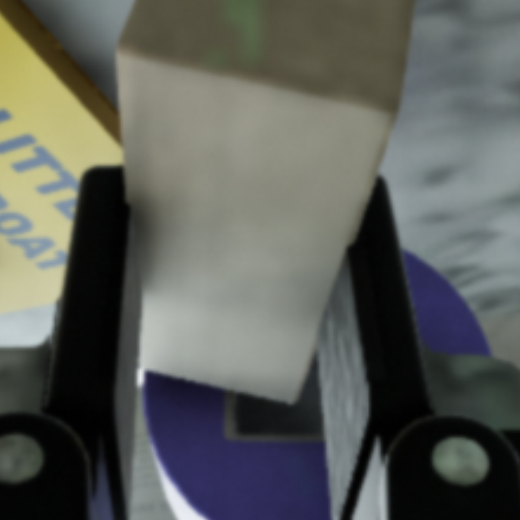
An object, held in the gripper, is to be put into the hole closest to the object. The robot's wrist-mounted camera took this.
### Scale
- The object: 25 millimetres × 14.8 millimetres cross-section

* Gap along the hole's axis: 1.6 mm
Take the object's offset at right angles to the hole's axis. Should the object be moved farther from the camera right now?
No
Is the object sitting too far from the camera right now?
Yes
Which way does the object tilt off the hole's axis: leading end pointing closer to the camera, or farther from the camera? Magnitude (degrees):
0.9° closer
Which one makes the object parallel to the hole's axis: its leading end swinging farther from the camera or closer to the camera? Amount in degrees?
0.9° farther
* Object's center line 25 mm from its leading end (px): [237, 272]
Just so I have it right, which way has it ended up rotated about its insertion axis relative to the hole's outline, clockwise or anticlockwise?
Clockwise
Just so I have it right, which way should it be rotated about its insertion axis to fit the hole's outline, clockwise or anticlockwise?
Anticlockwise
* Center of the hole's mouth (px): [323, 382]
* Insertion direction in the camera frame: [0.01, 0.49, 0.87]
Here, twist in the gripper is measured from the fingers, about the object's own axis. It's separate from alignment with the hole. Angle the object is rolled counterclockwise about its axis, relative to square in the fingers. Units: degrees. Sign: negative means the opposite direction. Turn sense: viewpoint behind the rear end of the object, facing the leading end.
-12.6
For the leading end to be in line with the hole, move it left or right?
Right
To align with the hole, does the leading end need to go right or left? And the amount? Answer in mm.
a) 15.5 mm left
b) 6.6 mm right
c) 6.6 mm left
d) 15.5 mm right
d
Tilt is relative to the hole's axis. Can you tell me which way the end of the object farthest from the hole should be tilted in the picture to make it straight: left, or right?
Left
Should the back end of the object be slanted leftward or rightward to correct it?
It should be slanted leftward.
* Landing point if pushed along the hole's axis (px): [227, 348]
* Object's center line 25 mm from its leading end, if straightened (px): [226, 273]
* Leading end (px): [227, 345]
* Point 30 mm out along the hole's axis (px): [343, 302]
